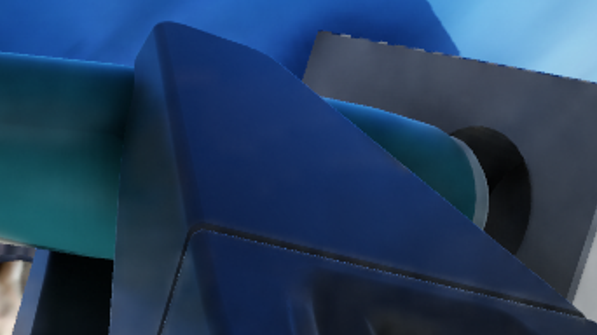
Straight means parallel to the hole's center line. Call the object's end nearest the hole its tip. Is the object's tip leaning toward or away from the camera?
It's leaning toward the camera.
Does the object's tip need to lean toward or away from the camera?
It needs to lean away from the camera.
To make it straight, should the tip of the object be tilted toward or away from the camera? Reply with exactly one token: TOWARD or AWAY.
AWAY
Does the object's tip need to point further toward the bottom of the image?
Yes
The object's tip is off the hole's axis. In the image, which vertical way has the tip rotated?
Up
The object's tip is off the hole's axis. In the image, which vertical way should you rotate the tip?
Down
